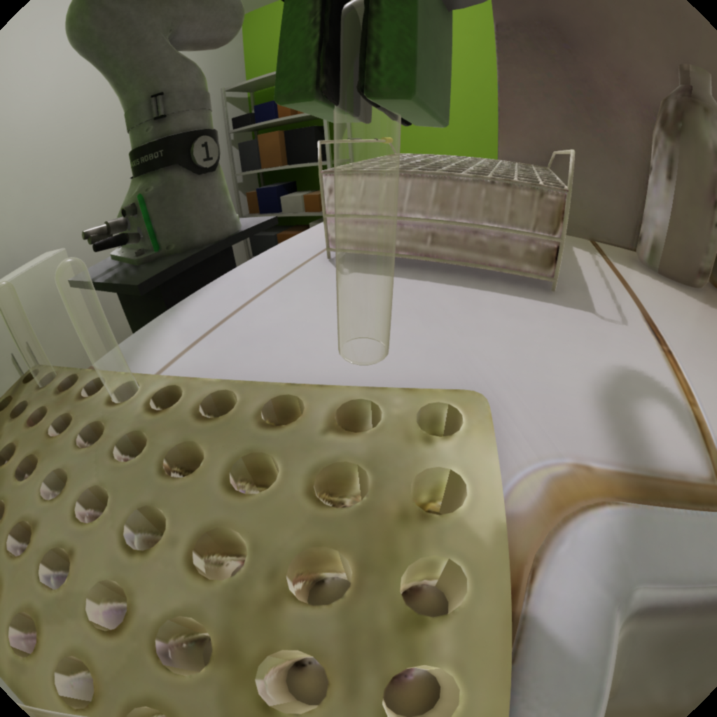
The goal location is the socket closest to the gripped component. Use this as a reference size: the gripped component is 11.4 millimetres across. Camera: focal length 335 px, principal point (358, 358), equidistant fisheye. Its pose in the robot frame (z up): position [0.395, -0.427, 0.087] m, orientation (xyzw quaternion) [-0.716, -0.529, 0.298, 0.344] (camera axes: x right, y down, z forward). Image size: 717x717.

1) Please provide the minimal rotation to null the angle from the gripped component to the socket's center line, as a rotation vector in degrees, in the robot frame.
[4, -2, 0]

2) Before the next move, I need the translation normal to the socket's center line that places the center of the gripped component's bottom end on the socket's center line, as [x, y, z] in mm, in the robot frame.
[0.0, -2.4, 0.0]

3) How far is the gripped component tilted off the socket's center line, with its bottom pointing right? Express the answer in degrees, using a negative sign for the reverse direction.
-4

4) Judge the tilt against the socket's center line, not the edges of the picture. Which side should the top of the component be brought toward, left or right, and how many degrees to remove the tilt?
Left, 4°

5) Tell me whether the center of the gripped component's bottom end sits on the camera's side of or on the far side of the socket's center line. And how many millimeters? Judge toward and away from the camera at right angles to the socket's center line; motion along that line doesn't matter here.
Far side, 0.6 mm

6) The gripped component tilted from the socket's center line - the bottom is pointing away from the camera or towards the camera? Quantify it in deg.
Away, 1°

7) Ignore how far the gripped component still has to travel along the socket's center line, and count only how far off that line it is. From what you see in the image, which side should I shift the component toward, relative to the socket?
The left

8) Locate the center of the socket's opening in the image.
(358, 414)

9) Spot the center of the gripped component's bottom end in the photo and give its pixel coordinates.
(363, 351)

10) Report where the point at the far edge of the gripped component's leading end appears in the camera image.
(362, 337)

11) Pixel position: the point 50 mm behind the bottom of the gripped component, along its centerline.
(367, 109)

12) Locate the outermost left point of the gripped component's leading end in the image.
(338, 351)

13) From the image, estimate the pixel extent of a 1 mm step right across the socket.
3.8

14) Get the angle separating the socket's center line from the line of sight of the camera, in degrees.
45°

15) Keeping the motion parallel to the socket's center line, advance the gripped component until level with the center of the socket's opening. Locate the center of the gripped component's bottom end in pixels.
(367, 412)

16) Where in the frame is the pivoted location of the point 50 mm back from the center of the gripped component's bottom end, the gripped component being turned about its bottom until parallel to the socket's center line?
(346, 110)

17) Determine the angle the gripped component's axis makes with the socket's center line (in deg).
4°
